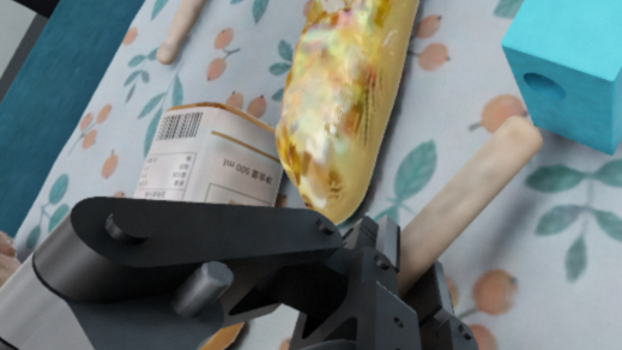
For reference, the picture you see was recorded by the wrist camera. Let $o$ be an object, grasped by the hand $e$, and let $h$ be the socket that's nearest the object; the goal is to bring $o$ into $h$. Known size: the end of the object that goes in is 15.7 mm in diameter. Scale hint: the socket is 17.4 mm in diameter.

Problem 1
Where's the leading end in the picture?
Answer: (532,125)
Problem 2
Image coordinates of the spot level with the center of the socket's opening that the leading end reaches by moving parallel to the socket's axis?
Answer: (553,86)
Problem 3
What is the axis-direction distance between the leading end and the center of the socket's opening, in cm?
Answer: 1.6
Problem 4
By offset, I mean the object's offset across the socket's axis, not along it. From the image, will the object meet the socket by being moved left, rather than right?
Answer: Yes
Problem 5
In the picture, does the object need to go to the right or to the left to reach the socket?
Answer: It needs to go to the left.
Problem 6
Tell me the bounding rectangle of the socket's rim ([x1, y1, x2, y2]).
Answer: [523, 72, 566, 99]
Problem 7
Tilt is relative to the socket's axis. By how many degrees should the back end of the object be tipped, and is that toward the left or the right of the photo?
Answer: 14°, toward the right.
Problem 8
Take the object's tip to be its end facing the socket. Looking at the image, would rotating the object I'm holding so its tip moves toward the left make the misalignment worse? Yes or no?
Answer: No
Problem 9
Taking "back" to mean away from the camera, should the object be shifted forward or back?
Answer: back
